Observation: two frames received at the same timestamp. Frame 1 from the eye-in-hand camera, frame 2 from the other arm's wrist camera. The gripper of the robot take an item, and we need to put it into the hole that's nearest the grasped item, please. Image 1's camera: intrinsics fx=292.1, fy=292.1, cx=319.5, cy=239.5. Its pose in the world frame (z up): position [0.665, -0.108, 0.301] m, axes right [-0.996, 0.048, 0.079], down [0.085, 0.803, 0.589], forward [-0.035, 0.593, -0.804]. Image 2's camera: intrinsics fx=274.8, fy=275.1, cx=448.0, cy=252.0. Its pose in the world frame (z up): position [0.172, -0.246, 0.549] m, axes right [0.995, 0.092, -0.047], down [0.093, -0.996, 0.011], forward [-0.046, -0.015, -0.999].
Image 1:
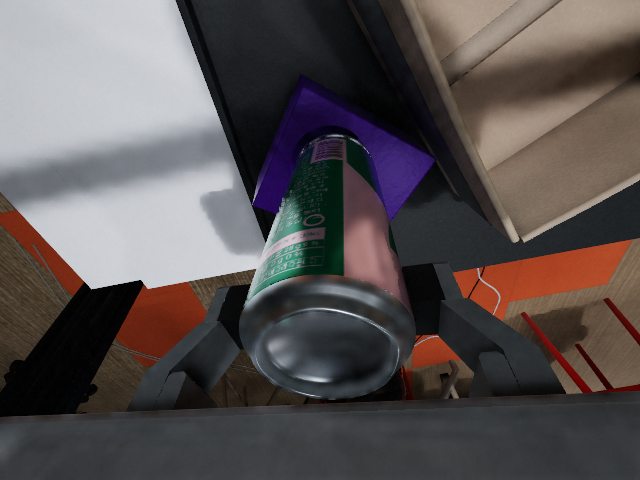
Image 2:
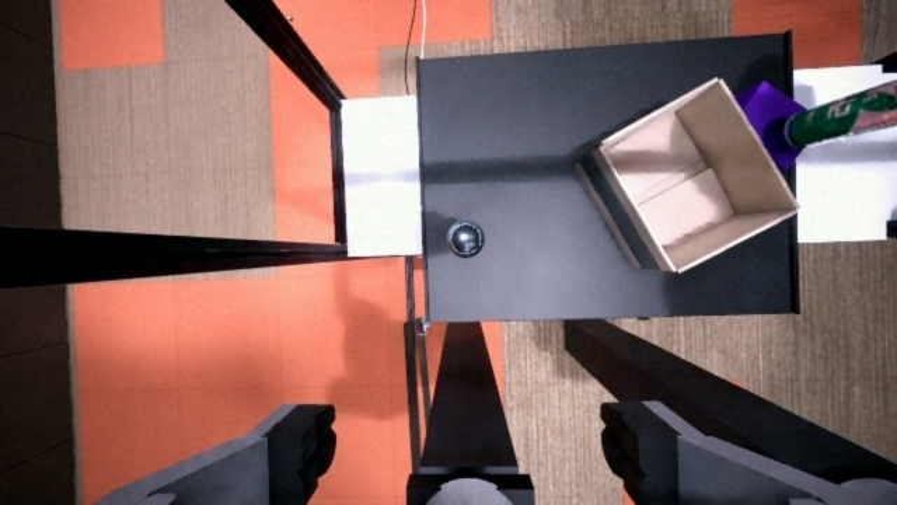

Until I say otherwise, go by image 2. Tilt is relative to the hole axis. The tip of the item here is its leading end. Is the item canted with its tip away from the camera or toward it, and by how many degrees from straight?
Tip toward the camera, 7°

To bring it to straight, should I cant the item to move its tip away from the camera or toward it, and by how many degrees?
Tip away from the camera, 7°

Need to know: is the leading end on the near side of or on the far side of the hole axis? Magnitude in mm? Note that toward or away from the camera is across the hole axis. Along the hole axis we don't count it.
near side, 2.5 mm

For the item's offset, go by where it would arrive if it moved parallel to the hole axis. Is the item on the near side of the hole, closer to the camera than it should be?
Yes

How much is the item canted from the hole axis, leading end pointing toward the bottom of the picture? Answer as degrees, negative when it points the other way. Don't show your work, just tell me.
-5
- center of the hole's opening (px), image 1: [329, 165]
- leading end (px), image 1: [334, 173]
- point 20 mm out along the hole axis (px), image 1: [332, 176]
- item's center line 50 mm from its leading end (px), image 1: [332, 212]
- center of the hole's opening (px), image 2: [781, 135]
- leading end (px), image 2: [799, 131]
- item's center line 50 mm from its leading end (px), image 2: [852, 115]
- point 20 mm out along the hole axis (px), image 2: [797, 129]
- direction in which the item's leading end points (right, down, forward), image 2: [-0.09, -0.05, 0.99]
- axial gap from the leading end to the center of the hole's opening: 23.6 mm
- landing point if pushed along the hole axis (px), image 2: [780, 137]
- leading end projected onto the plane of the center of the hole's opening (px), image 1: [330, 160]
